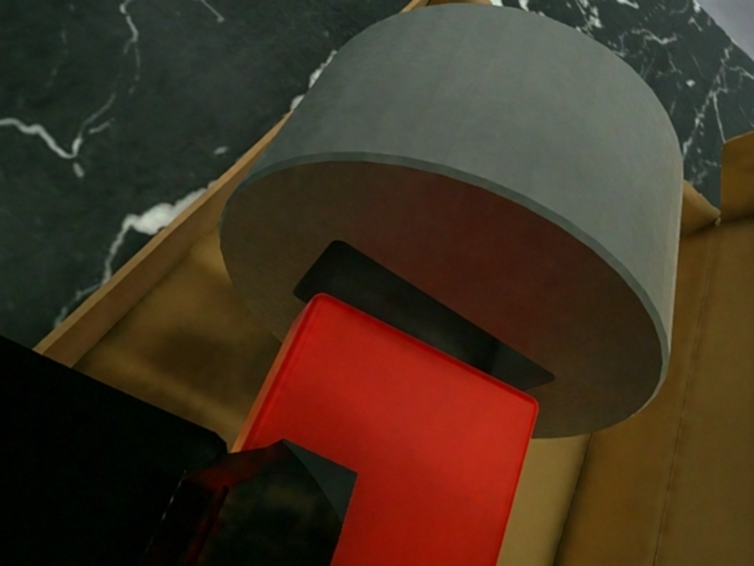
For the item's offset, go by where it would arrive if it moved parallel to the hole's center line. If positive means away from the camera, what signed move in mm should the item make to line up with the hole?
+2.7 mm
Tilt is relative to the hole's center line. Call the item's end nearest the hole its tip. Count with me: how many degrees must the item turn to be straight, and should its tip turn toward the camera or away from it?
9.9 degrees, away from the camera.
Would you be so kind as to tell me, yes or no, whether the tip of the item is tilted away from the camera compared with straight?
No
